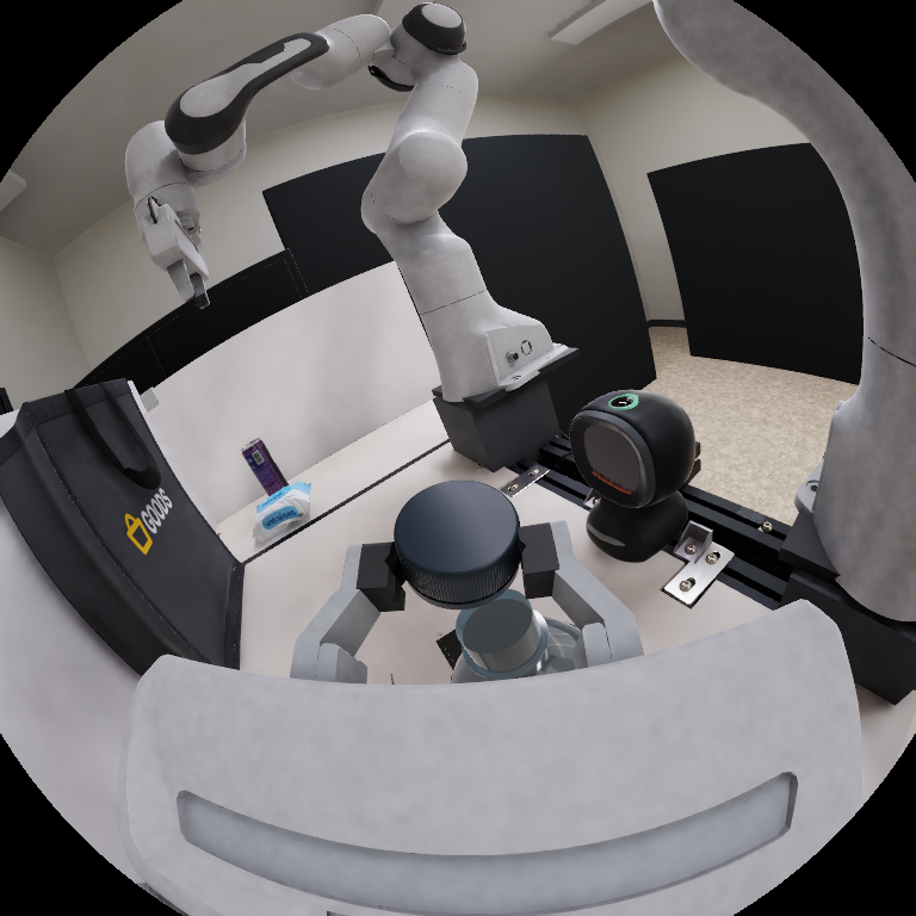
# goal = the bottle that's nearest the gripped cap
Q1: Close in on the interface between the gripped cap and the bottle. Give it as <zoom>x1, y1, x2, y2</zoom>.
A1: <zoom>360, 440, 620, 700</zoom>
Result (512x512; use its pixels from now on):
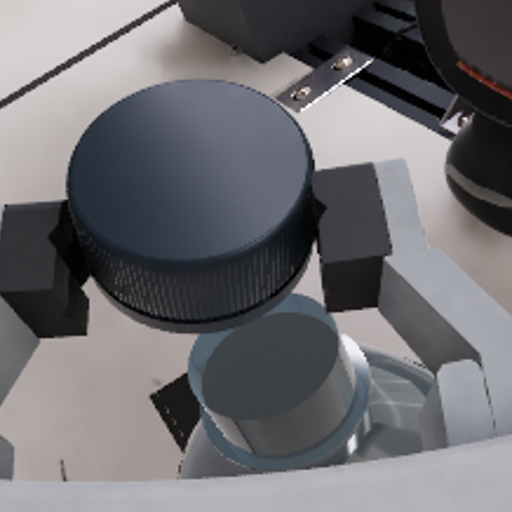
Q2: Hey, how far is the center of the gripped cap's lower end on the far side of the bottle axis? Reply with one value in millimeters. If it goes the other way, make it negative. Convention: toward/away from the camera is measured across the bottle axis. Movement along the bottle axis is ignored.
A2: -2
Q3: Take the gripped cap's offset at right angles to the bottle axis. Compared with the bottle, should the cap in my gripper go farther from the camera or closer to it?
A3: It should go farther from the camera.
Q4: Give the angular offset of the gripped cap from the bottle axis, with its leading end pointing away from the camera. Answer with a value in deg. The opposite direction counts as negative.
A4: 15
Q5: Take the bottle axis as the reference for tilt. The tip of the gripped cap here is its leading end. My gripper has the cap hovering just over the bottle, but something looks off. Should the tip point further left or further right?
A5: Further right.
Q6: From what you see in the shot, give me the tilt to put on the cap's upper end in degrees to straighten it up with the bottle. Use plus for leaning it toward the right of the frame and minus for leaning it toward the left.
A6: -11°
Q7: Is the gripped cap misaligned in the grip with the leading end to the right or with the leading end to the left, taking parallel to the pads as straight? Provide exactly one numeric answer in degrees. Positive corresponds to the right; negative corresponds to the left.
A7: -4
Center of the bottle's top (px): x=261, y=352
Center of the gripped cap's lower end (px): x=198, y=233
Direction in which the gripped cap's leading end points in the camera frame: [0.09, 0.78, 0.62]
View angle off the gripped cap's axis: 36°
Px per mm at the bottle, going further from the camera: 3.7
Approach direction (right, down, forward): [0.35, 0.83, 0.44]
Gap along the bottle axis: 39 mm
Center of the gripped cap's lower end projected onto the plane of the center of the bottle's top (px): x=265, y=358
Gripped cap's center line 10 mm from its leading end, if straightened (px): x=177, y=191
